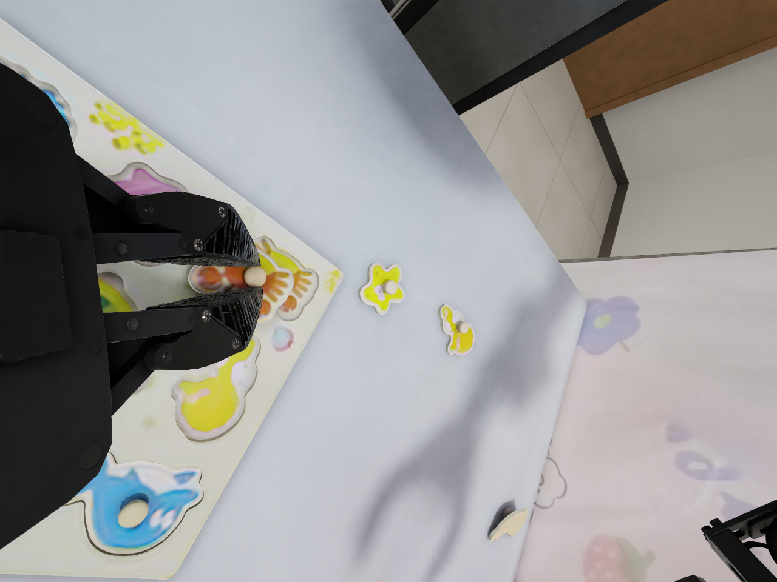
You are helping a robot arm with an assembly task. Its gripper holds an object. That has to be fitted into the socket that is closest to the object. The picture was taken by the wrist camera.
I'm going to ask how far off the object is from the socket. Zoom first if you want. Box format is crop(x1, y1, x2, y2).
crop(80, 90, 430, 440)
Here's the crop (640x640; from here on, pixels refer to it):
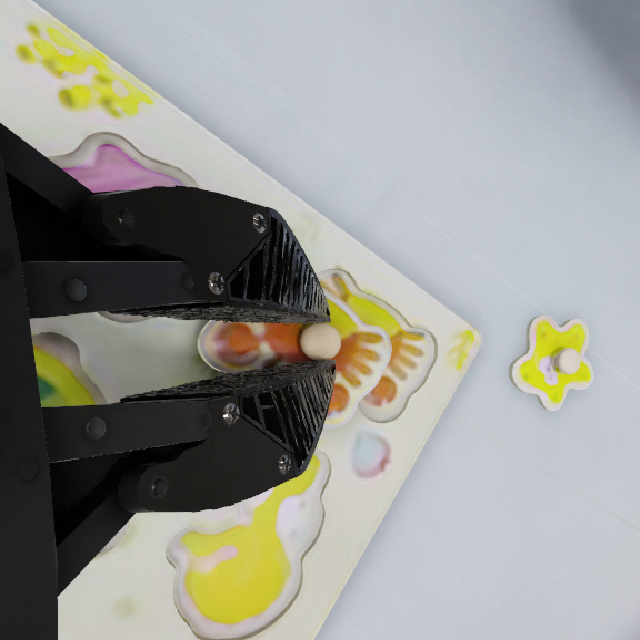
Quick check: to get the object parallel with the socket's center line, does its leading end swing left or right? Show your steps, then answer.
Leading end at (302, 345)
10 mm back along its center line: (312, 345)
If it were straight, that would be at (309, 345)
The difference has a component of 3.7 px right
At about 3.13 px/mm, that's 3.7 / 3.13 = 1.2 mm
Its rear end leans asin(1.2 / 10) = 7° that way, so its leading end points left
Answer: right
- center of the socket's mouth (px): (361, 349)
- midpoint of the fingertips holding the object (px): (319, 341)
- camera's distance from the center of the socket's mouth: 23.9 cm
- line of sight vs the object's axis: 19°
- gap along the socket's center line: 12.0 mm
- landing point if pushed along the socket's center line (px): (295, 346)
